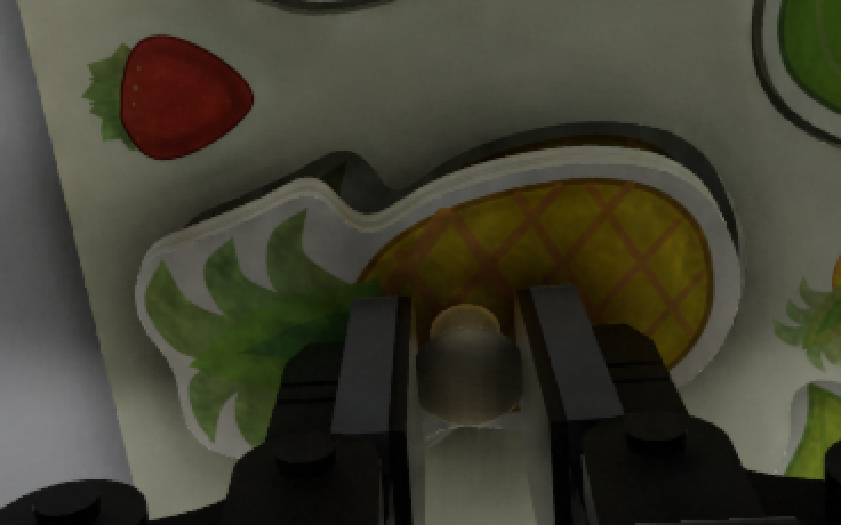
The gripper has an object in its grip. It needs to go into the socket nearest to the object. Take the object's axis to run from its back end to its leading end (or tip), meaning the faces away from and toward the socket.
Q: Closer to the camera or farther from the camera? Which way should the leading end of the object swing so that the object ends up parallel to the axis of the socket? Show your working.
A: Leading end at (442, 295)
10 mm back along its center line: (445, 351)
If it were straight, that would be at (446, 329)
The difference has a component of 23.5 px farther from the camera
At about 8.6 px/mm, that's 23.5 / 8.6 = 2.7 mm
Its back end leans asin(2.7 / 10) = 16° that way, so its leading end points closer to the camera
Final answer: farther
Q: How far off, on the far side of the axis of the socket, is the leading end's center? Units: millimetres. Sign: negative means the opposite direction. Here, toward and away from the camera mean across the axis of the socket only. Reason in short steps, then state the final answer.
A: Leading end at (442, 295), socket at (465, 295)
Gap along the axis ≈ 8.7 mm
Pushed straight in, it lands at (438, 270)
Its miss has a component of 29.1 px closer to the camera
Scale that way ≈ 7.74 px/mm
Offset = 29.1 / 7.74 = 3.8 mm
Final answer: -3.8
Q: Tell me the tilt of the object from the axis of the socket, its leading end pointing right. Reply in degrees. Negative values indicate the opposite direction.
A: +3
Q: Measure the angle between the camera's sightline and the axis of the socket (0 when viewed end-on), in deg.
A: 21
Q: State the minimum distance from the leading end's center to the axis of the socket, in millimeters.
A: 4.6
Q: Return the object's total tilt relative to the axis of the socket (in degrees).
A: 16
